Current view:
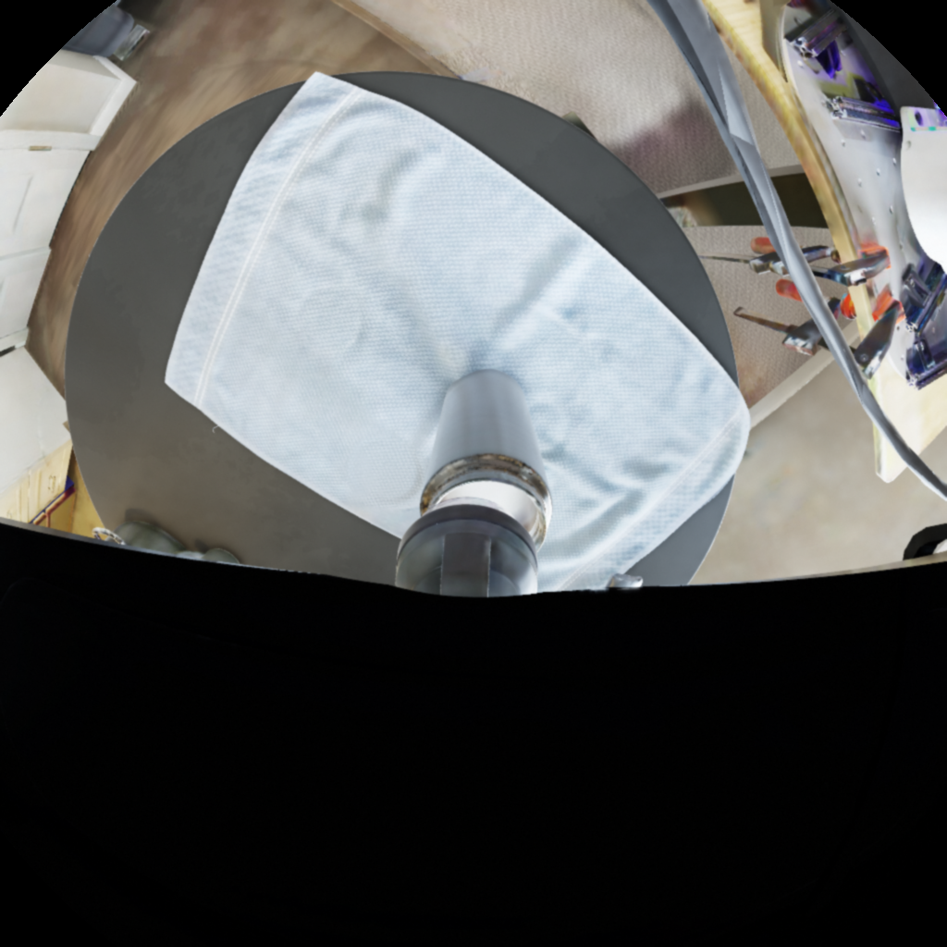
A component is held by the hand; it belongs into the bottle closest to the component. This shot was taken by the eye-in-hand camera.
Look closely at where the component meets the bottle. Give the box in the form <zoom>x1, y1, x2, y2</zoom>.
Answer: <zoom>360, 440, 630, 710</zoom>
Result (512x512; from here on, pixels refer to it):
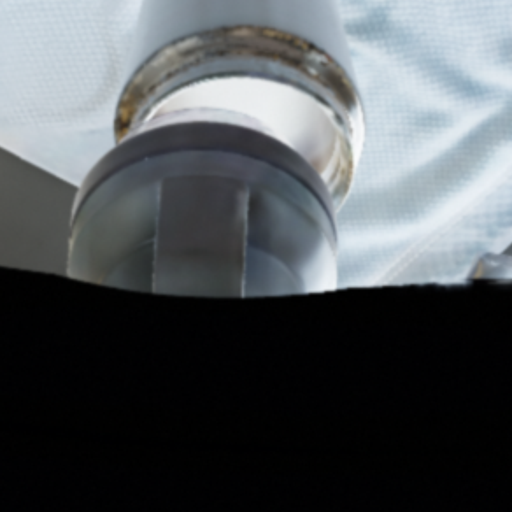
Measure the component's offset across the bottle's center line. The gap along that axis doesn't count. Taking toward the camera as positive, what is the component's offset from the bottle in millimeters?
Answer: -7.2 mm
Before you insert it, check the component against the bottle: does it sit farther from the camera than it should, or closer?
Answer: Farther
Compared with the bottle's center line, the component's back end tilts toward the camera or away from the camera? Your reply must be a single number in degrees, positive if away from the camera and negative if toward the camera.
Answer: -5
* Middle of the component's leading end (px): [205, 199]
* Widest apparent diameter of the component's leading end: 211 px
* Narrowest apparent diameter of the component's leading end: 170 px
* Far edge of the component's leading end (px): [205, 278]
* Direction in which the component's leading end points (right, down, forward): [0.02, -0.43, 0.90]
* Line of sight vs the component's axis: 36°
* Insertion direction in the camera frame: [0.02, -0.50, 0.86]
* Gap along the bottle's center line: 4.7 mm
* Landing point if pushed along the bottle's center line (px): [205, 190]
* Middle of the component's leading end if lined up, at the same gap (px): [240, 182]
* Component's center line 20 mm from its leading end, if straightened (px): [203, 242]
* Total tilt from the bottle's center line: 5°
